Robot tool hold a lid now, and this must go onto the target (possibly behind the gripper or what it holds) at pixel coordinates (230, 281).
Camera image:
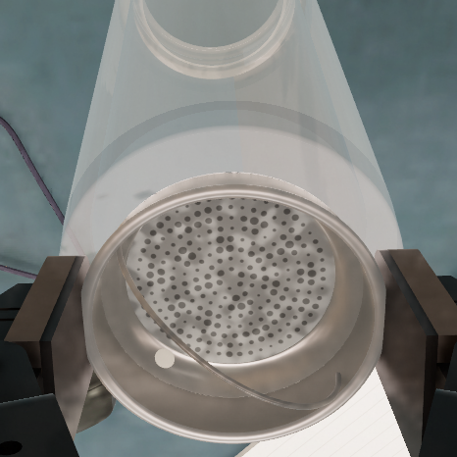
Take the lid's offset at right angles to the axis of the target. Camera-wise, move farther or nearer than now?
Farther
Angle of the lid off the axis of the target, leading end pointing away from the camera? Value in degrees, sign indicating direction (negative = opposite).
4
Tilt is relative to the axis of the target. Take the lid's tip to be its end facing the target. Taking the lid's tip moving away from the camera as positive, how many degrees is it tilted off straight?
4°
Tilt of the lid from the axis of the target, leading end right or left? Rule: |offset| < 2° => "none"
none
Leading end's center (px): (230, 277)
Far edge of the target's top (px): (238, 409)
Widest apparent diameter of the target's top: 346 px
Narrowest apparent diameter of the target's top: 282 px
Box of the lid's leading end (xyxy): [114, 172, 346, 370]
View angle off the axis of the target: 36°
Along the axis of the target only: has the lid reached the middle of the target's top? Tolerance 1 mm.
No
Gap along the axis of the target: 6.7 mm
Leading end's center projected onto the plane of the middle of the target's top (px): (228, 256)
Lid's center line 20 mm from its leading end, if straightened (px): (234, 350)
